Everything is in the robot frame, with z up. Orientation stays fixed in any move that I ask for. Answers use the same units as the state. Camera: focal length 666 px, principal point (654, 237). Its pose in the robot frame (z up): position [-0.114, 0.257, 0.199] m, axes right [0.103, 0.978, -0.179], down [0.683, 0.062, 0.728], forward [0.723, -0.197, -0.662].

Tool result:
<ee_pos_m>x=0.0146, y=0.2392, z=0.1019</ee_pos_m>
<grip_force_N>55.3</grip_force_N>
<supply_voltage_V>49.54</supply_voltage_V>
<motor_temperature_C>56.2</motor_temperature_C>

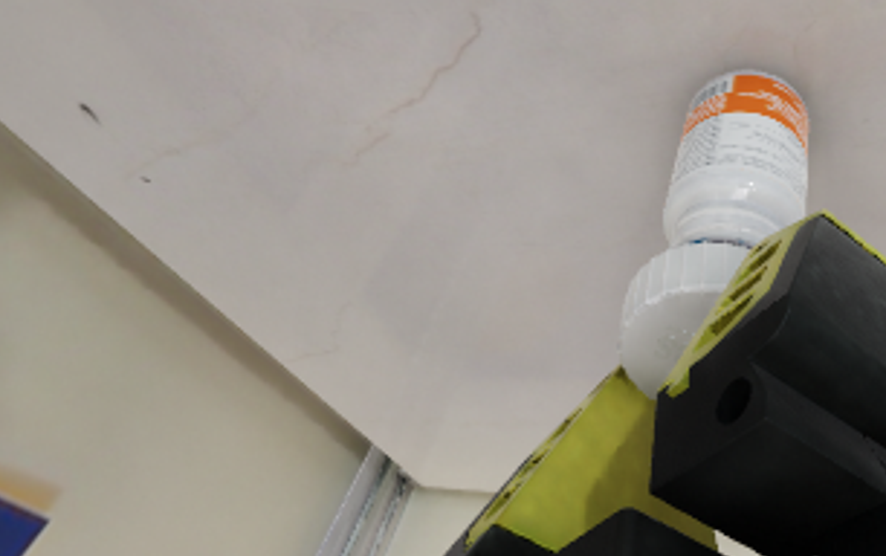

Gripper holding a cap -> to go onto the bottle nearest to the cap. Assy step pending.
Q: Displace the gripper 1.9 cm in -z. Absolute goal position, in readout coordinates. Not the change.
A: x=0.0146, y=0.2392, z=0.0829
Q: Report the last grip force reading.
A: 55.3 N
